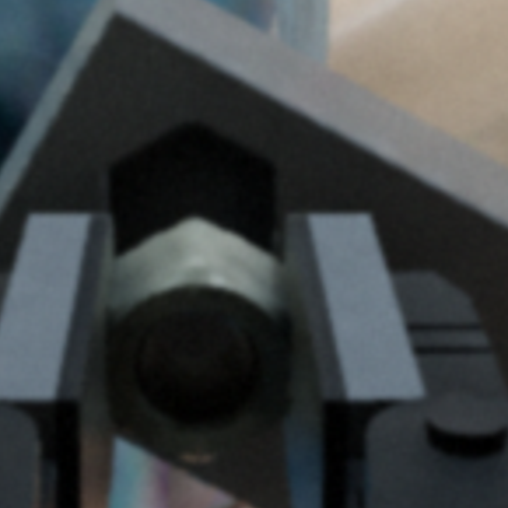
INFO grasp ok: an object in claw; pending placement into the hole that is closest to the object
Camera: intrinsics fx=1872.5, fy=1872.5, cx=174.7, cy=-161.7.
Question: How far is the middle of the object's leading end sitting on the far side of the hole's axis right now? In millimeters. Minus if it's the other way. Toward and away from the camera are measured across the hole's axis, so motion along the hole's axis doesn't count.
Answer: -2
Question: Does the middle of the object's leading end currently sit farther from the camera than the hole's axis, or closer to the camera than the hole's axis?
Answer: Closer
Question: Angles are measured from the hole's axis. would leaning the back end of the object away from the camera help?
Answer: no
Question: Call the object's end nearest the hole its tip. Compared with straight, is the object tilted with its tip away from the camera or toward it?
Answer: It's tilted with its tip toward the camera.
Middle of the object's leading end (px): x=195, y=307
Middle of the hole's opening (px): x=191, y=216
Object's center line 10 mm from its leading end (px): x=196, y=364
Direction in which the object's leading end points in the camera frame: [0.00, -0.20, 0.98]
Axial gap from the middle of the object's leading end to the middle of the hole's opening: 28 mm
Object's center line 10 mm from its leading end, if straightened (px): x=196, y=356
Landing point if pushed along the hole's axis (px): x=193, y=198
